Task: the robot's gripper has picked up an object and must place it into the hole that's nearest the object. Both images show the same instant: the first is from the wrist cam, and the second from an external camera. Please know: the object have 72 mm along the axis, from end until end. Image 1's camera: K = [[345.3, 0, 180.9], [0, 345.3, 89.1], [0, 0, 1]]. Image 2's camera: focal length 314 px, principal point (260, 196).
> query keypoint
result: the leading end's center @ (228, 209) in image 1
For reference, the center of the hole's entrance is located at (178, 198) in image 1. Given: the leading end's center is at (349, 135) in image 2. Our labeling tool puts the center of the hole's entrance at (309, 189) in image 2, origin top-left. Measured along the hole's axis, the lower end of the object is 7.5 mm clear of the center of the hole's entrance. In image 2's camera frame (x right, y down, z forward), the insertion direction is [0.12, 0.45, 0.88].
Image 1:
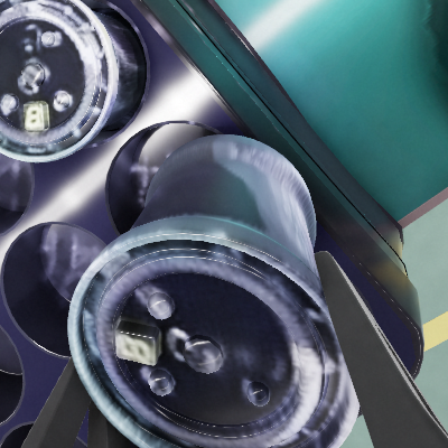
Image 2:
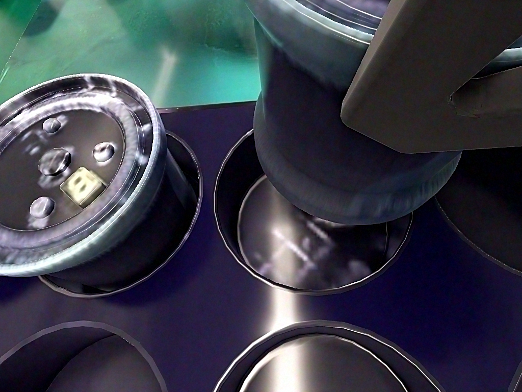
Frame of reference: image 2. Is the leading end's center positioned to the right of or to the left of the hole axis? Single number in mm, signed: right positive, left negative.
12.1
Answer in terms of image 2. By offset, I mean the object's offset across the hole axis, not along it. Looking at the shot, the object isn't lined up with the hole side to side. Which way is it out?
Right
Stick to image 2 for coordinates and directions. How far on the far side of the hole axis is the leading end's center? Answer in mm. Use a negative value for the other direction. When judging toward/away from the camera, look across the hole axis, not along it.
20.7
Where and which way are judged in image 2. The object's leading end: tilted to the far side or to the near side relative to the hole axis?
far side
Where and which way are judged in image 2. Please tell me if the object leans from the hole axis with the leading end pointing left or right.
left
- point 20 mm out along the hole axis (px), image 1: (168, 216)
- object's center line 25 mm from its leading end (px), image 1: (221, 244)
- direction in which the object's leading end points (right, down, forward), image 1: [0.22, -0.19, 0.96]
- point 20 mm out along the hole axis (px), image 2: (310, 160)
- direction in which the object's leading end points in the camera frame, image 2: [0.05, 0.37, 0.93]
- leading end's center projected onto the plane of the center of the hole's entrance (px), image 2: (346, 147)
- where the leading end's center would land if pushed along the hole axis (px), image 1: (229, 202)
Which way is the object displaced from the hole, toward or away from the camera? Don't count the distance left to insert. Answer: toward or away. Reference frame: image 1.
toward
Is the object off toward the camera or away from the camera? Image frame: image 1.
toward the camera
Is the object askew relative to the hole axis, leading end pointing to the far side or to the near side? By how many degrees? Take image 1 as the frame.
near side, 6 degrees
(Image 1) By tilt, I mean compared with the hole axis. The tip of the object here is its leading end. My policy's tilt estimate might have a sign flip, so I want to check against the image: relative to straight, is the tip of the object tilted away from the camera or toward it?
The tip is tilted toward the camera.
